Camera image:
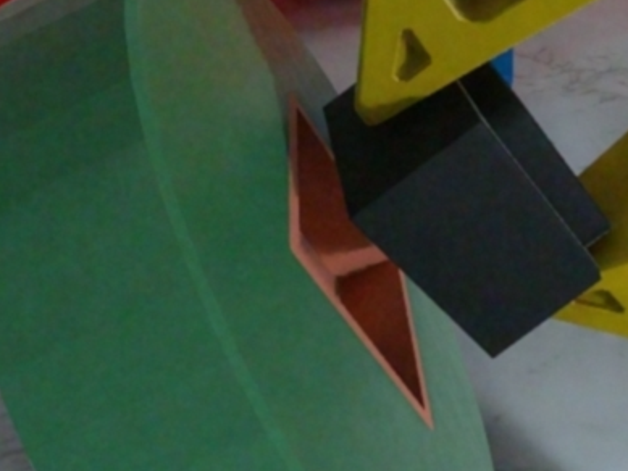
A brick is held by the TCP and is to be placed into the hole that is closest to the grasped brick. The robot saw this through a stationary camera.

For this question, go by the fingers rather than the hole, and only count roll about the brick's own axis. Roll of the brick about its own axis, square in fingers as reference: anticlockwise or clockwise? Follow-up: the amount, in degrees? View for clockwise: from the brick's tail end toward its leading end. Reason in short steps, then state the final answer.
Across its leading end, its midline runs from [332, 155] to [464, 290]
Square in the fingers, that would run from [331, 147] to [468, 300]
So it's rolled about 10° anticlockwise
So: 10° anticlockwise

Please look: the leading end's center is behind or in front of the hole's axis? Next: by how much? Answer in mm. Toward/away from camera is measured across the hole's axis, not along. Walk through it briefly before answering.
Leading end at [403, 228], hole at [358, 252]
Gap along the axis ≈ 7.4 mm
Pushed straight in, it lands at [357, 250]
Its miss has a component of 0.3 px toward the viewer
Scale that way ≈ 1.72 px/mm
Offset = 0.3 / 1.72 = 0.2 mm
So: 0.2 mm in front

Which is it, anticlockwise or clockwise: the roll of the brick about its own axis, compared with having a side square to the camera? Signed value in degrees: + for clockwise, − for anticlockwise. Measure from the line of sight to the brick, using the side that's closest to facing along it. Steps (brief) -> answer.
Across its leading end, its midline runs from [332, 155] to [464, 290]
Square to the camera, that would run from [337, 139] to [469, 317]
So it's rolled about 33° anticlockwise
So: -33

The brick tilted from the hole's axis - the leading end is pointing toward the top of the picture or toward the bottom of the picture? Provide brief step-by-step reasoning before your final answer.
Leading end at [403, 228]
20 mm back along its center line: [516, 144]
If it were straight, that would be at [530, 168]
The difference has a component of 27.6 px toward the top of the picture
At about 7.05 px/mm, that's 27.6 / 7.05 = 3.9 mm
Its tail end leans asin(3.9 / 20) = 11° that way, so its leading end points toward the bottom of the picture
So: Down

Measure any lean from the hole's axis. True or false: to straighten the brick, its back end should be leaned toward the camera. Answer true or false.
false

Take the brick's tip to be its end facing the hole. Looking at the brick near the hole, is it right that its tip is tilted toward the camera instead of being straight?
No

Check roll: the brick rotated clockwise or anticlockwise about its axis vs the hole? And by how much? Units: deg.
2° clockwise

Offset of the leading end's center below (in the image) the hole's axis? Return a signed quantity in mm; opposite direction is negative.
-0.4
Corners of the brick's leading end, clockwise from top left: [321, 106], [440, 233], [493, 360], [347, 219]
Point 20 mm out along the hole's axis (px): [485, 192]
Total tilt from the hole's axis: 11°
